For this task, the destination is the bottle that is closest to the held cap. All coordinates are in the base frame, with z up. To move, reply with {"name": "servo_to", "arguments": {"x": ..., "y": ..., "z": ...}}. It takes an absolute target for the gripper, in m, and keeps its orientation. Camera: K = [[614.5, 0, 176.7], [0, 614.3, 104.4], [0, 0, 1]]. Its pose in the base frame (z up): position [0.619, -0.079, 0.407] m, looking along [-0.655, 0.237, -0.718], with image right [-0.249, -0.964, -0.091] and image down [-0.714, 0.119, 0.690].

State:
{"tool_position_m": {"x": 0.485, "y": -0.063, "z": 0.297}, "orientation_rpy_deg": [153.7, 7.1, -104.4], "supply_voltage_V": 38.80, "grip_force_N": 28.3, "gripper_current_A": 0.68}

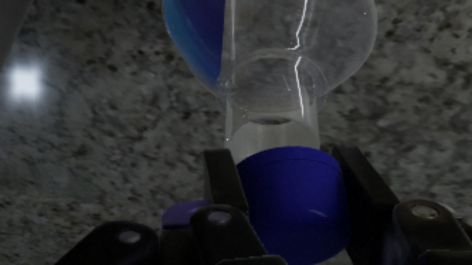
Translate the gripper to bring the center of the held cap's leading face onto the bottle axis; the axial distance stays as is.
{"name": "servo_to", "arguments": {"x": 0.490, "y": -0.061, "z": 0.297}}
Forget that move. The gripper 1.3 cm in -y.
{"name": "servo_to", "arguments": {"x": 0.485, "y": -0.076, "z": 0.297}}
